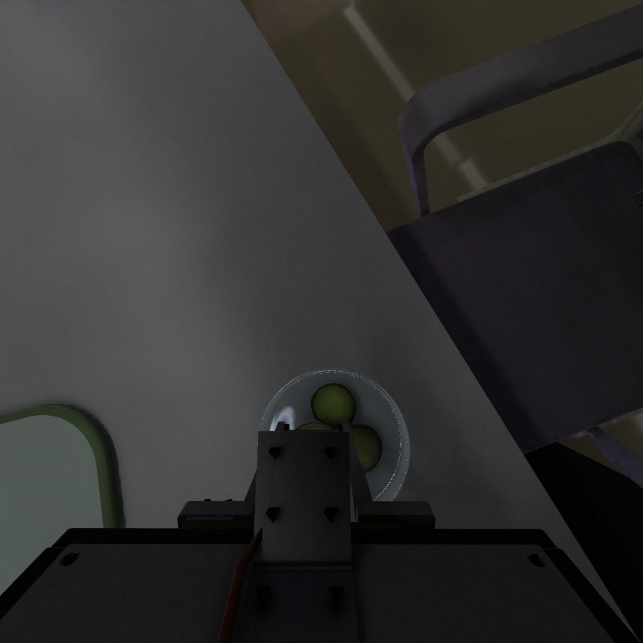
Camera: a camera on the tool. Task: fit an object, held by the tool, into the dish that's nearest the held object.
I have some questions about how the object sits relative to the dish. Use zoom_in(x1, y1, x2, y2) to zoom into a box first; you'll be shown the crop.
zoom_in(180, 310, 470, 600)
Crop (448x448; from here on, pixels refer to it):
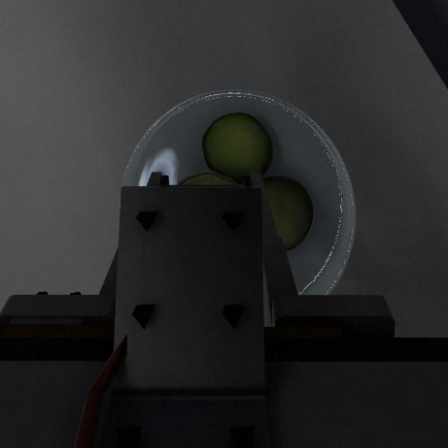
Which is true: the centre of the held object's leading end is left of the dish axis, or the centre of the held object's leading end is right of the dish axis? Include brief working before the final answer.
Leading end at [205, 208], dish at [234, 209]
Gap along the axis ≈ 2.3 mm
Pushed straight in, it lands at [206, 206]
Its miss has a component of 28.4 px left
Scale that way ≈ 2.42 px/mm
Offset = 28.4 / 2.42 = 11.7 mm
Answer: Left
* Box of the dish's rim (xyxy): [122, 93, 351, 334]
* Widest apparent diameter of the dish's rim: 242 px
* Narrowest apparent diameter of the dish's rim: 228 px
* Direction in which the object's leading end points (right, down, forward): [0.00, 0.16, 0.99]
